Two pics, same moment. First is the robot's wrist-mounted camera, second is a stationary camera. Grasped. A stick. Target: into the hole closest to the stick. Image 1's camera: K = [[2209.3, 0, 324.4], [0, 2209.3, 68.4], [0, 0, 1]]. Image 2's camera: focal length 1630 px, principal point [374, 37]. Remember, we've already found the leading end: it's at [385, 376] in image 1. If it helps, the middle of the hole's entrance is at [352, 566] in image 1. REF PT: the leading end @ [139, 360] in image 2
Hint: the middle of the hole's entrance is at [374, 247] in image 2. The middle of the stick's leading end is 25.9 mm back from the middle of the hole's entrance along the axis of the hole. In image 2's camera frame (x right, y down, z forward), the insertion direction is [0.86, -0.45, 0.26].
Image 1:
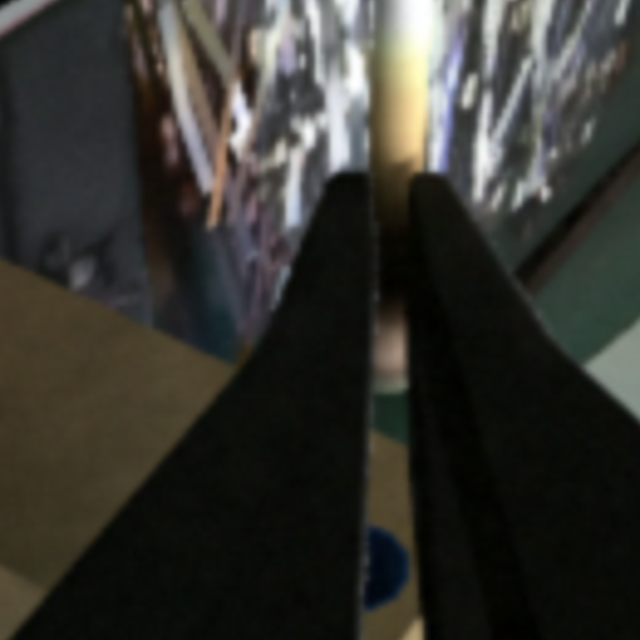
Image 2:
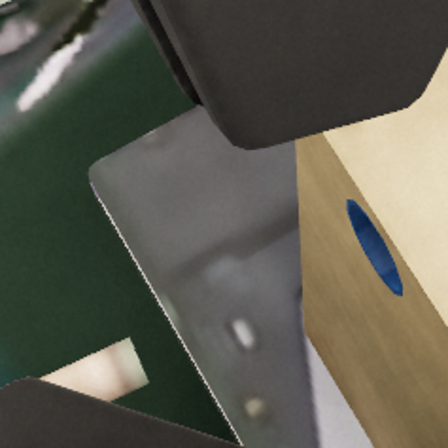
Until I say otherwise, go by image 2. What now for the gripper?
Swing the stick's back end 4° down in the image and 4° toward the camera, pivoting on its leading end. Shift the stick 1.9 mm away from the camera. Then guide it straight in.
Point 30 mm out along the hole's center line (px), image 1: [358, 339]
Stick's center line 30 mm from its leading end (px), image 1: [398, 87]
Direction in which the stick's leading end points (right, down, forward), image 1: [-0.02, 0.86, 0.52]
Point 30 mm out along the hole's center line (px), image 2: [108, 397]
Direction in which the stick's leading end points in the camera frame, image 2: [0.90, -0.39, 0.18]
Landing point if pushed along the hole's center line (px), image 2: [369, 231]
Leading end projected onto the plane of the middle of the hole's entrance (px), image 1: [378, 569]
